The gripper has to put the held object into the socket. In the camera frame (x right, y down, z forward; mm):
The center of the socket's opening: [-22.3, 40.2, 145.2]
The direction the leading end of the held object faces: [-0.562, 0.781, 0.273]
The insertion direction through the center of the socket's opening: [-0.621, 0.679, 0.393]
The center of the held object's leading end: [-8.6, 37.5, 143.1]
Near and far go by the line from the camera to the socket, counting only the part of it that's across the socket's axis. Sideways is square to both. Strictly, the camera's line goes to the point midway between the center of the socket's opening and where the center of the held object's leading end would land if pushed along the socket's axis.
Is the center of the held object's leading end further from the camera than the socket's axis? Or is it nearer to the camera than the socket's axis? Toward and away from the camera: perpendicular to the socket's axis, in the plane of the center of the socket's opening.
Further
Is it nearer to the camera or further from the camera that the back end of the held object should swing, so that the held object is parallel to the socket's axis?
Nearer
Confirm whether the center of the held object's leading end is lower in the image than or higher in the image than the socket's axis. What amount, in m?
0.0079 m lower
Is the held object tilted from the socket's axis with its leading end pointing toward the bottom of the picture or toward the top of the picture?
Down
